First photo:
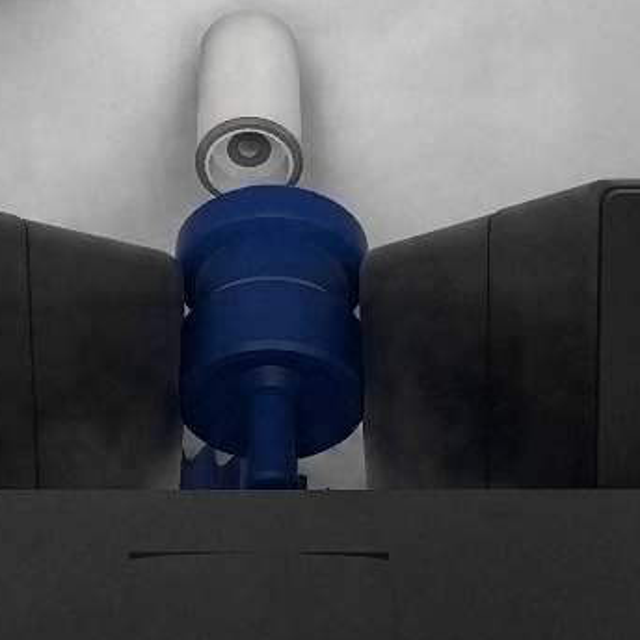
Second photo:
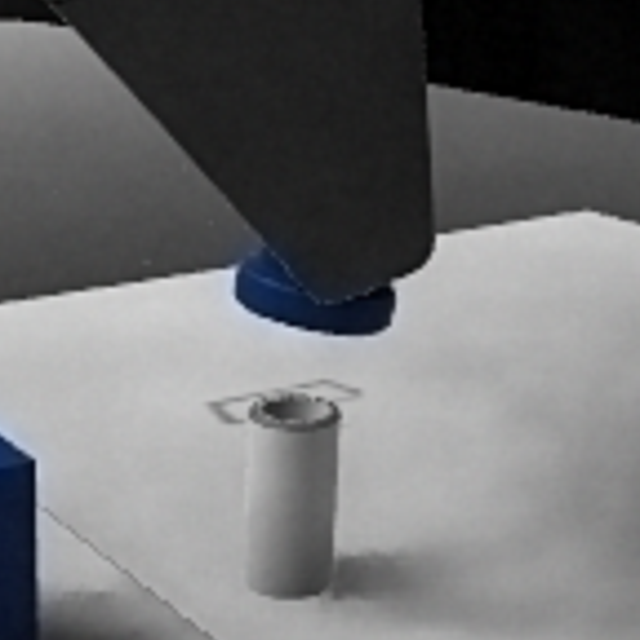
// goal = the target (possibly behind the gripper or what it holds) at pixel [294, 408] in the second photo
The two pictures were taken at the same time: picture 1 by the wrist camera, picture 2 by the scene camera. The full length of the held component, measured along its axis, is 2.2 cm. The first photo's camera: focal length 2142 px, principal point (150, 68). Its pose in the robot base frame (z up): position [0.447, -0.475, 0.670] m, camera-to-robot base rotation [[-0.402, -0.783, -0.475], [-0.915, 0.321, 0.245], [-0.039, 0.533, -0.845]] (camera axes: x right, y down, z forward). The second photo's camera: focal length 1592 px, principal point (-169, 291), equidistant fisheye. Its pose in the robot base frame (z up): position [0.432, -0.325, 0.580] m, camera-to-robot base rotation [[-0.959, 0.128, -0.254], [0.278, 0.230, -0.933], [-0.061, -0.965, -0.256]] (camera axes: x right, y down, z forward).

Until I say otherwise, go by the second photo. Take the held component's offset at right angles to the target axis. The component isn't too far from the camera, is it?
Yes, it is.
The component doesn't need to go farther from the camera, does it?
No, it doesn't.
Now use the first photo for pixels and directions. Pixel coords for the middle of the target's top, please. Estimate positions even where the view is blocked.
(249, 165)
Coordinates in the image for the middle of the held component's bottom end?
(271, 247)
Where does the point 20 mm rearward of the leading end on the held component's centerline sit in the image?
(271, 463)
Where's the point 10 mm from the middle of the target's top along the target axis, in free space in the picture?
(249, 242)
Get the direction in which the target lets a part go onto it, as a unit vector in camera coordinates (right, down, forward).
[0.04, -0.53, 0.85]
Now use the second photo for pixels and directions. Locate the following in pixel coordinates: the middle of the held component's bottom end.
(311, 311)
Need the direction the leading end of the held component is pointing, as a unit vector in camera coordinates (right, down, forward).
[-0.12, 0.95, 0.28]
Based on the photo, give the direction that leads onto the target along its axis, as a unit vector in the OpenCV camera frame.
[0.06, 0.96, 0.26]
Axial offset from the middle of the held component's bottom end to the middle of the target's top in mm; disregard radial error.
8.5 mm
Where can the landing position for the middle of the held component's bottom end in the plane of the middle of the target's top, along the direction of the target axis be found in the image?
(309, 401)
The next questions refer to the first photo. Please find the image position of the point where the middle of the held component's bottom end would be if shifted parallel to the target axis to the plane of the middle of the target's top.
(270, 182)
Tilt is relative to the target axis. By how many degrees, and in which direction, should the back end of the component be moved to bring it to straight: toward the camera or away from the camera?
10°, toward the camera
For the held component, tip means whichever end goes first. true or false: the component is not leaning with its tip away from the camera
true
